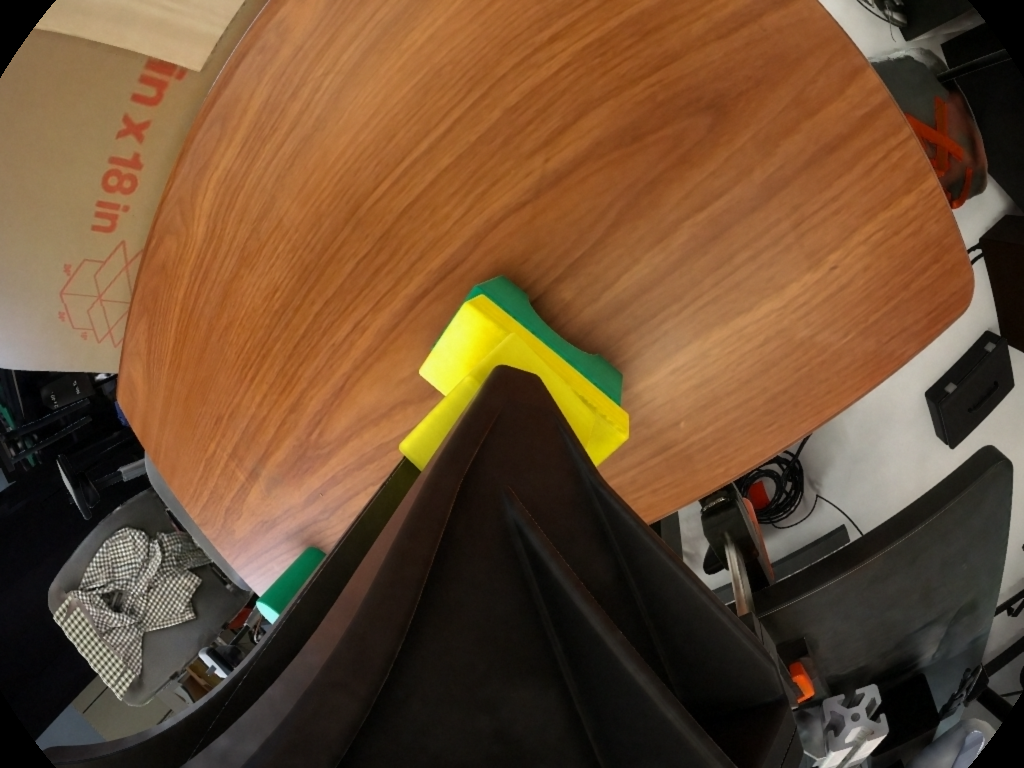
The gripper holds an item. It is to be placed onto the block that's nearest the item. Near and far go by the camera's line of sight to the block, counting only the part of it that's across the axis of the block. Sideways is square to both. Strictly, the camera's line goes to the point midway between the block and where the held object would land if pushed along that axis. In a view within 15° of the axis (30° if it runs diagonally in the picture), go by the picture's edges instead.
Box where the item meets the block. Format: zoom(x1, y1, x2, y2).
zoom(270, 90, 720, 540)
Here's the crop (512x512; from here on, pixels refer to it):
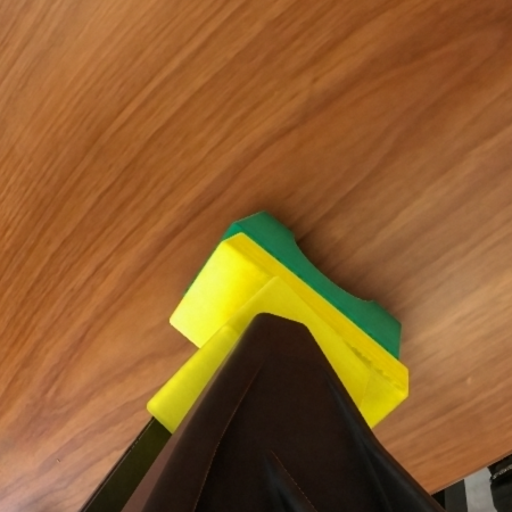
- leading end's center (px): [284, 358]
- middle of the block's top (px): [283, 358]
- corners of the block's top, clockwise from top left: [221, 239], [410, 395], [337, 461], [165, 322]
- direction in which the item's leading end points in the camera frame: [0.32, -0.42, 0.85]
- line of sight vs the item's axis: 33.6°
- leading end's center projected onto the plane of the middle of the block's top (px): [292, 344]
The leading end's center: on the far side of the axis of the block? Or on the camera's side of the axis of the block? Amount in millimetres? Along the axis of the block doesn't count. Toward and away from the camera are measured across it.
camera's side, 5 mm
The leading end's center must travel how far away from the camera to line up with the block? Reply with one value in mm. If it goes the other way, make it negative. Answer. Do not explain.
5
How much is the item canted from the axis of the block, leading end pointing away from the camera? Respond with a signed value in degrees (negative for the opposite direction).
-5.2
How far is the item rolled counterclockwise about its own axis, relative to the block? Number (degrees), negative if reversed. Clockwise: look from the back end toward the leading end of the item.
-7.1
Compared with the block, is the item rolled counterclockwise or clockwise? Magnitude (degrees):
clockwise, 7.1°
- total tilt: 5.3°
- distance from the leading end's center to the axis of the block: 5 mm
